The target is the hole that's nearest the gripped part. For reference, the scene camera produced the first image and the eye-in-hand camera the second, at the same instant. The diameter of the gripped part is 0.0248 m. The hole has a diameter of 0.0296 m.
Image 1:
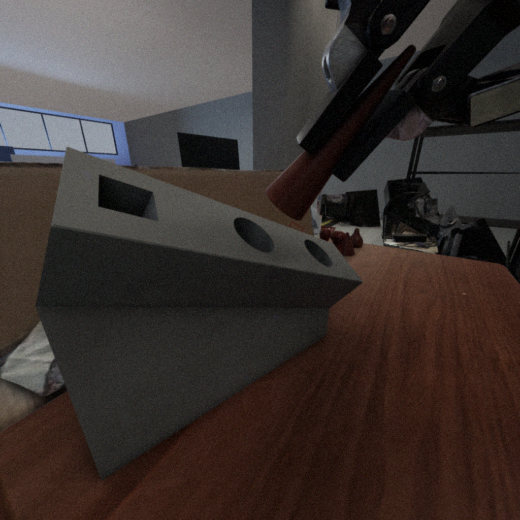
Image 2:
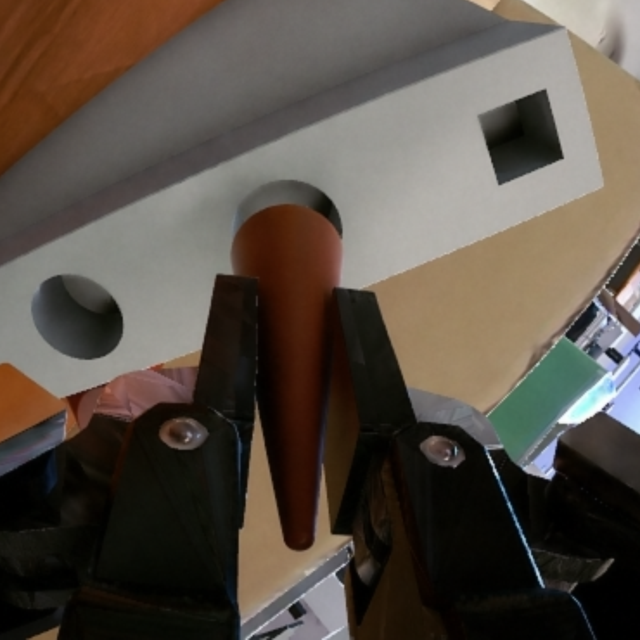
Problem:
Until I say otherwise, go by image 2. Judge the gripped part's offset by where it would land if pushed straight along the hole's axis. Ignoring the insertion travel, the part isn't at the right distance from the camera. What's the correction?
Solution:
Move it farther from the camera.
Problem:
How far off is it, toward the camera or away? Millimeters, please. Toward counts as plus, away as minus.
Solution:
+5.3 mm
